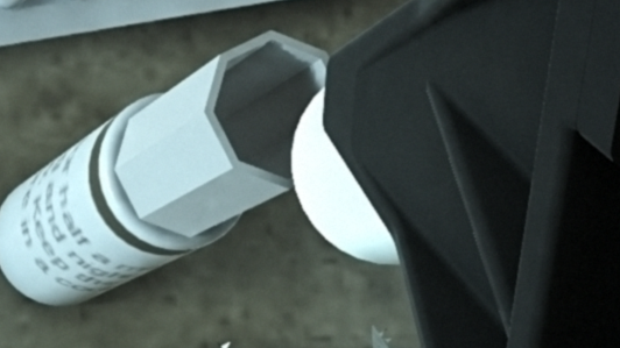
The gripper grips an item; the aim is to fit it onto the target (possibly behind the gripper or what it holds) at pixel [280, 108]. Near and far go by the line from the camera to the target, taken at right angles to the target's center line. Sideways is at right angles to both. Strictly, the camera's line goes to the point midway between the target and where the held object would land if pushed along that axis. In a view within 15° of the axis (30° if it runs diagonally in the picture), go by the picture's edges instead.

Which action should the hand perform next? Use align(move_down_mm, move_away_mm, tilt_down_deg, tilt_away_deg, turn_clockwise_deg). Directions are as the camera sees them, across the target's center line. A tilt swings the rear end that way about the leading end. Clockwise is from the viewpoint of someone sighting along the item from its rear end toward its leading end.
align(-14.8, -7.6, -1, 1, 0)
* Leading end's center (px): (377, 168)
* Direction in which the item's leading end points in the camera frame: [-0.28, 0.15, 0.95]
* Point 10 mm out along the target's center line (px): (306, 93)
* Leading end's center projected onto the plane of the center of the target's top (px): (365, 174)
